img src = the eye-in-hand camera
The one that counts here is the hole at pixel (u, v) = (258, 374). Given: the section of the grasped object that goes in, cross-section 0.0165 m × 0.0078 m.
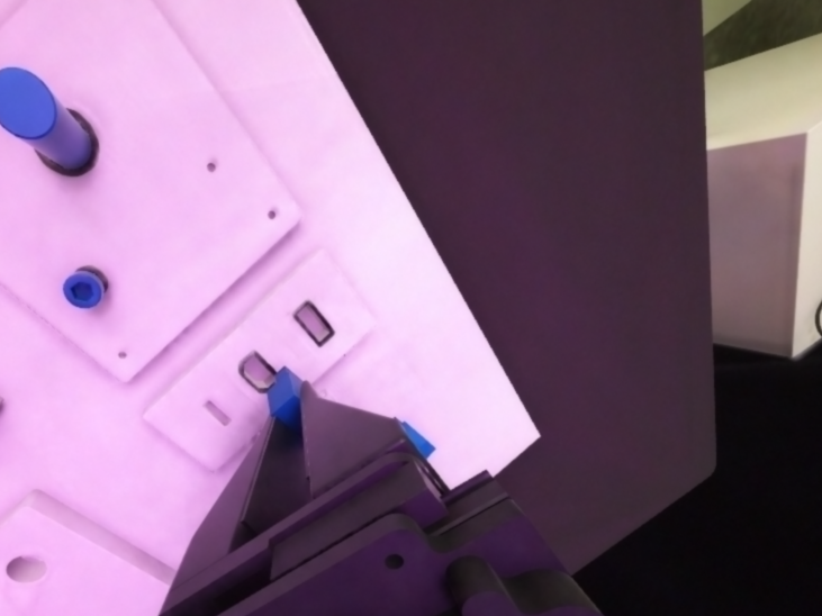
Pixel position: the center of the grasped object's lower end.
[291, 382]
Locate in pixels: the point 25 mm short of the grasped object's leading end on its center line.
[301, 418]
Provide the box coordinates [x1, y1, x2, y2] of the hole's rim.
[244, 356, 275, 388]
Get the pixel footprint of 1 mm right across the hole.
2.0
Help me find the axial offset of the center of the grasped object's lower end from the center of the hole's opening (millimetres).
30 mm
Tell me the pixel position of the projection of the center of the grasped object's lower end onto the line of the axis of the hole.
[272, 397]
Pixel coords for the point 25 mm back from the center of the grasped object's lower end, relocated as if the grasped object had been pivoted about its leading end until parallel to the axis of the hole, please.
[310, 406]
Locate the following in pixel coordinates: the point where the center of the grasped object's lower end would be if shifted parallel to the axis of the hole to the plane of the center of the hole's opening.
[274, 362]
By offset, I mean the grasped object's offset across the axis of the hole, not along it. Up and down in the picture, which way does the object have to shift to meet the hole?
Down
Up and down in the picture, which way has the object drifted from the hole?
Up
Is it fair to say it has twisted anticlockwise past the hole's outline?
Yes
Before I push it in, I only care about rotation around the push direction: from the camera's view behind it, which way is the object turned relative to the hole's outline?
Counterclockwise
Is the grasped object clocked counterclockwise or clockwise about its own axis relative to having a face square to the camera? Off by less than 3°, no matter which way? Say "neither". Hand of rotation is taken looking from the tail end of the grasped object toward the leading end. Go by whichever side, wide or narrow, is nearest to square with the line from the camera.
Counterclockwise
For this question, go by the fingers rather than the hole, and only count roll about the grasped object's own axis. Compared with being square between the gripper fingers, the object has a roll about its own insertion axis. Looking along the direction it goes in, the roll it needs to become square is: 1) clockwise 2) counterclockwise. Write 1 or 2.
1
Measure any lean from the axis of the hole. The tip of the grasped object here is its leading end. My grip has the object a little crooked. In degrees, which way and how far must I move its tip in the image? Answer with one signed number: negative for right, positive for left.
7°
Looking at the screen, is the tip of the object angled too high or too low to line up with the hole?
Too high
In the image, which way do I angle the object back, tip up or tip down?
Tip down
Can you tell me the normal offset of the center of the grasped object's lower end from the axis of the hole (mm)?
10 mm
